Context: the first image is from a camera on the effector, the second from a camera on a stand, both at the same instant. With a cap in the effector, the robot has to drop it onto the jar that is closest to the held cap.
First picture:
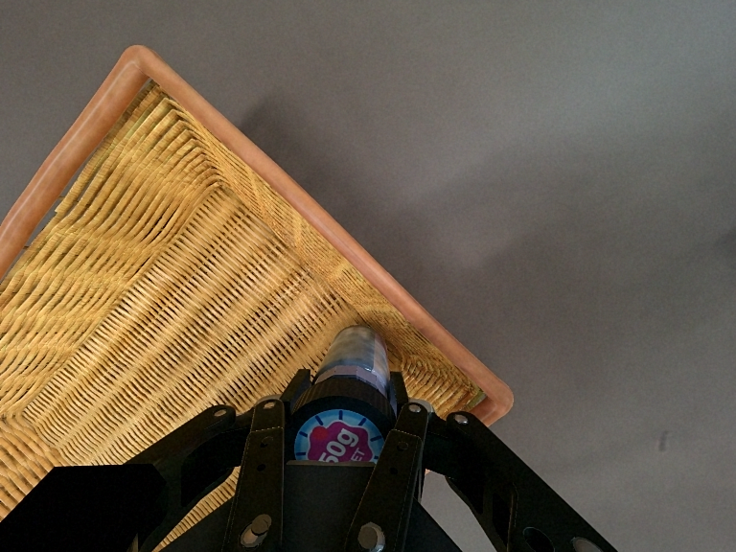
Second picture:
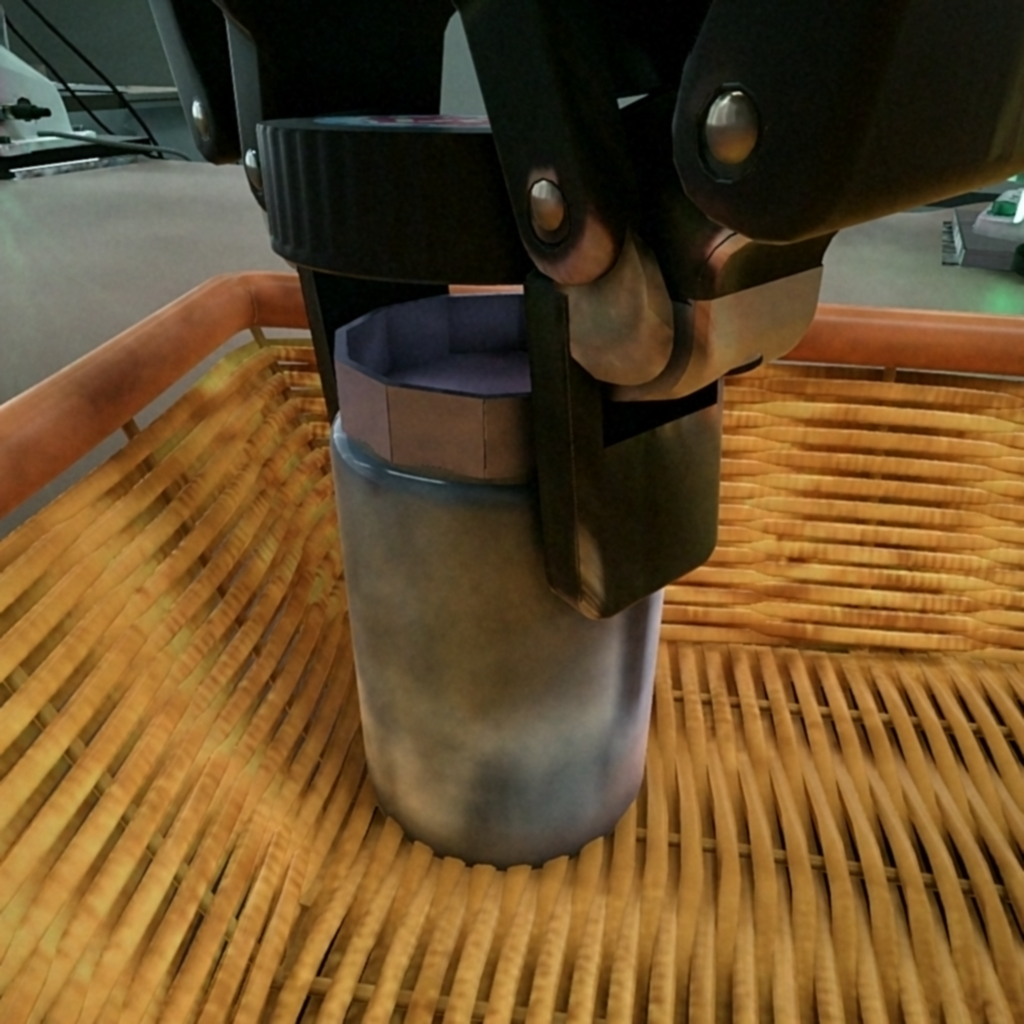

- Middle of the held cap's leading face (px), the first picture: (343, 426)
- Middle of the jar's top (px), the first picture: (346, 413)
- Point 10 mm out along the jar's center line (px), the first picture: (343, 427)
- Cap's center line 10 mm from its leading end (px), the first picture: (340, 444)
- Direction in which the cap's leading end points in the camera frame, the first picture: [0.02, -0.14, 0.99]
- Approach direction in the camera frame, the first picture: [0.06, -0.12, 0.99]
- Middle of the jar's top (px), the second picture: (504, 334)
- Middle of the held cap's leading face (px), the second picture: (487, 241)
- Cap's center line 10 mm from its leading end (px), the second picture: (486, 153)
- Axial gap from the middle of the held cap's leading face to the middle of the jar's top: 12.2 mm
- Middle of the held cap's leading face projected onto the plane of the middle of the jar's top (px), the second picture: (488, 337)
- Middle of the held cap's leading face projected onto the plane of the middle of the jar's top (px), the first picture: (347, 409)
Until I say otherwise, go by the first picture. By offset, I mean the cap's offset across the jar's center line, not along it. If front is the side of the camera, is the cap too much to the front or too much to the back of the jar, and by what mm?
Too much to the front, 2.5 mm.
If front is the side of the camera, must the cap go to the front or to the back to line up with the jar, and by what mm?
To the back, 2.5 mm.
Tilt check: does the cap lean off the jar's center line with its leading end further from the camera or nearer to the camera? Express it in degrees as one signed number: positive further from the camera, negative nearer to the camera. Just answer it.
-1
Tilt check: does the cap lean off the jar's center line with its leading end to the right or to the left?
Left
